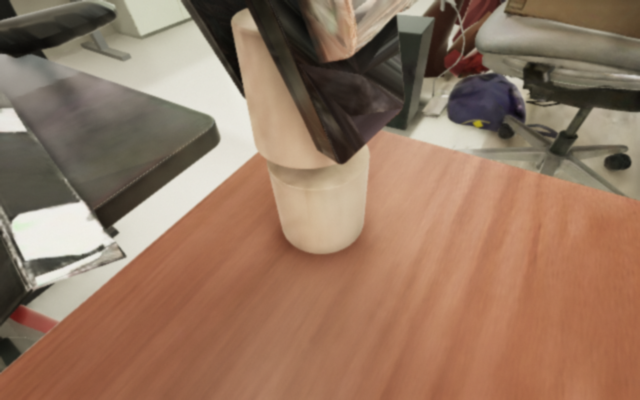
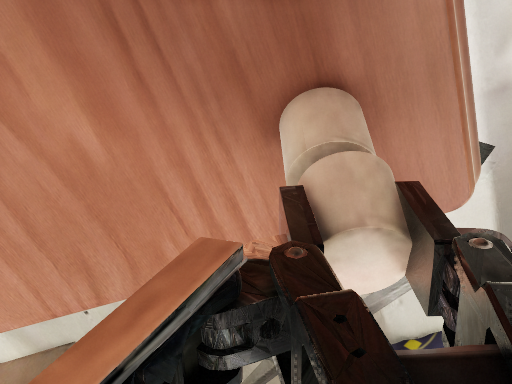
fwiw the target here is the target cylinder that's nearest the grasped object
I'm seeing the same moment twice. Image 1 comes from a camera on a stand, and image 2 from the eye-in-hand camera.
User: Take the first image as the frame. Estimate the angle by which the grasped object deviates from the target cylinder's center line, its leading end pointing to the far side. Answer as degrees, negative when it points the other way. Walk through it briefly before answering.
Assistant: Leading end at (308, 136)
10 mm back along its center line: (306, 102)
If it were straight, that would be at (304, 103)
The difference has a component of 0.8 px to the far side
At about 2.03 px/mm, that's 0.8 / 2.03 = 0.4 mm
Its tail end leans asin(0.4 / 10) = 2° that way, so its leading end points to the near side
Answer: -2
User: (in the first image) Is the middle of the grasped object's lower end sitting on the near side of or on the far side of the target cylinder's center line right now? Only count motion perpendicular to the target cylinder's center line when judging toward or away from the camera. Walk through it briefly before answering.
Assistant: The first image: leading end at (308, 136), target cylinder at (317, 152)
The second image: leading end at (344, 186), target cylinder at (333, 179)
Let g be the gap along the axis, d the offset away from the first image's camera, and s the offset to the right in the first image
s ≈ -2.1 mm
In the first image it looks 4.6 mm out along the axis: 0.79 g + 0.61 d + 0.01 s = 4.6
In the second image it looks 2.8 mm across the axis (right is positive): 0.65 d - 0.76 s = 2.8
Solving: g = 4.4 mm, d = 1.9 mm
Answer: Far side
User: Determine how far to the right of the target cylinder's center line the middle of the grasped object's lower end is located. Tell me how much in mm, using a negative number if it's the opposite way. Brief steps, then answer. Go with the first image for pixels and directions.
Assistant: Leading end at (308, 136), target cylinder at (317, 152)
Gap along the axis ≈ 4.3 mm
Pushed straight on, it lands at (309, 149)
Its miss has a component of 7.4 px left
Scale that way ≈ 3.55 px/mm
Offset = 7.4 / 3.55 = 2.1 mm
Answer: -2.1
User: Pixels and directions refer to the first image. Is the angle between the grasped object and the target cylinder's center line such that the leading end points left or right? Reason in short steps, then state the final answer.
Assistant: Leading end at (308, 136)
10 mm back along its center line: (306, 102)
If it were straight, that would be at (304, 103)
The difference has a component of 2.0 px right
At about 4.02 px/mm, that's 2.0 / 4.02 = 0.5 mm
Its tail end leans asin(0.5 / 10) = 3° that way, so its leading end points left
Answer: Left
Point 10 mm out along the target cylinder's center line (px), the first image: (314, 121)
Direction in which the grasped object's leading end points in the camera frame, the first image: [0.02, 0.71, 0.70]
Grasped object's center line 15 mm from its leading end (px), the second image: (353, 223)
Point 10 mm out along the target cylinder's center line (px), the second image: (338, 201)
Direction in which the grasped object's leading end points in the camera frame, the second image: [-0.06, -0.70, 0.71]
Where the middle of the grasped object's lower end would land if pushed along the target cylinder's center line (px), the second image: (342, 177)
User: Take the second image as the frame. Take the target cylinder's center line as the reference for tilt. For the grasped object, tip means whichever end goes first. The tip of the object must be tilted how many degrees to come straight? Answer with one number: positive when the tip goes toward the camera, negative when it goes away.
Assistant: -4°
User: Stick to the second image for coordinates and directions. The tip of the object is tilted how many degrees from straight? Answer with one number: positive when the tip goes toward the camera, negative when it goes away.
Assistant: +4°
